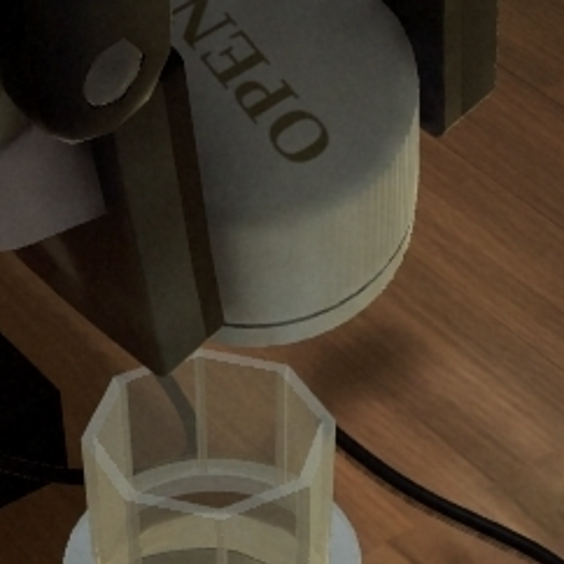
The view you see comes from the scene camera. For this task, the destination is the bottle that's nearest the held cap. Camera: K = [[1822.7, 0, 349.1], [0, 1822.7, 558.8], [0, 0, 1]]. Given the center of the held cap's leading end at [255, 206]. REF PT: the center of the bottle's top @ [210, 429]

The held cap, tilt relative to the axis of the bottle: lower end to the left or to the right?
Right
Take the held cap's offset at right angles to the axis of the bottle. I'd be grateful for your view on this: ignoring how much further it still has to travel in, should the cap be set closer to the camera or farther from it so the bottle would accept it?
closer
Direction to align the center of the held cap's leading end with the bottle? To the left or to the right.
Left
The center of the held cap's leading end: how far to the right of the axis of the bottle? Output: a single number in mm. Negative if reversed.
4.8
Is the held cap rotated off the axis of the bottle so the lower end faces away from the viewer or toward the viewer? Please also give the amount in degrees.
22° away
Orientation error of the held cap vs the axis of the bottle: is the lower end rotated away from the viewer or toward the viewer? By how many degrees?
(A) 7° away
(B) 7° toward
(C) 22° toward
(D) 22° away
D
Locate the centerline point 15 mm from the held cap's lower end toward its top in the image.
[250, 115]
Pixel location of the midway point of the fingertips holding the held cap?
[258, 179]
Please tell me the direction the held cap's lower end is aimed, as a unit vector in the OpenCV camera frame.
[-0.02, 0.36, 0.93]
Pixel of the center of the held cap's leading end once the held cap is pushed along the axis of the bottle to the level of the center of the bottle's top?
[255, 370]
